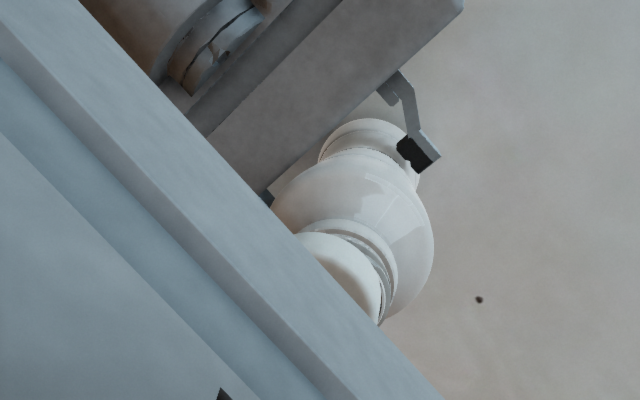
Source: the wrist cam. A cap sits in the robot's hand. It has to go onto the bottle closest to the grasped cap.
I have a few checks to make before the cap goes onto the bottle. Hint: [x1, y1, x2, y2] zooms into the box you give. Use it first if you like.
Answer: [200, 180, 420, 400]
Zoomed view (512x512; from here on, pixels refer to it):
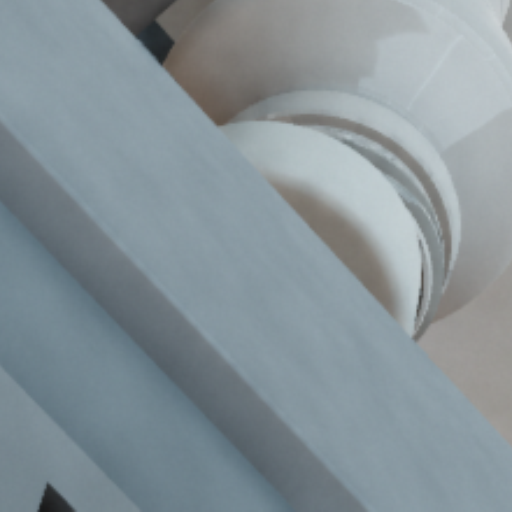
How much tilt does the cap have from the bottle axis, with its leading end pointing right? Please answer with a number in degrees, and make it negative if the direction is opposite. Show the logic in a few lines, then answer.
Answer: Leading end at (271, 259)
10 mm back along its center line: (255, 298)
If it were straight, that would be at (257, 299)
The difference has a component of 1.5 px left
At about 8.29 px/mm, that's 1.5 / 8.29 = 0.2 mm
Its rear end leans asin(0.2 / 10) = 1° that way, so its leading end points right
Answer: +1
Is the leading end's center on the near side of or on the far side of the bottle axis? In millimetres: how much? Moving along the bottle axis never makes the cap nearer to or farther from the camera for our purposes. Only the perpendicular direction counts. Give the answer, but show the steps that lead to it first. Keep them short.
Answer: Leading end at (271, 259), bottle at (305, 276)
Gap along the axis ≈ 3.2 mm
Pushed straight on, it lands at (275, 248)
Its miss has a component of 17.9 px to the near side
Scale that way ≈ 6.67 px/mm
Offset = 17.9 / 6.67 = 2.7 mm
Answer: Near side, 2.7 mm
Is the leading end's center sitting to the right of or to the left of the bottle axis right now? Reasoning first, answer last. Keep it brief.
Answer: Leading end at (271, 259), bottle at (305, 276)
Gap along the axis ≈ 3.2 mm
Pushed straight on, it lands at (275, 248)
Its miss has a component of 37.0 px left
Scale that way ≈ 7.58 px/mm
Offset = 37.0 / 7.58 = 4.9 mm
Answer: Left
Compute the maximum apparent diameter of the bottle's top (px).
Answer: 251 px
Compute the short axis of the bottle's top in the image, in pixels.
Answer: 219 px
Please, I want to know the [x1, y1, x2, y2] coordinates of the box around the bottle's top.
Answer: [182, 160, 432, 385]
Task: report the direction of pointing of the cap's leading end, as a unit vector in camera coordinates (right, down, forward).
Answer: [0.18, -0.29, 0.94]
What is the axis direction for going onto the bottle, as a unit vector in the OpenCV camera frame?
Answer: [0.16, -0.30, 0.94]
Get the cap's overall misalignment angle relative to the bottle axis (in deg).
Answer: 1°
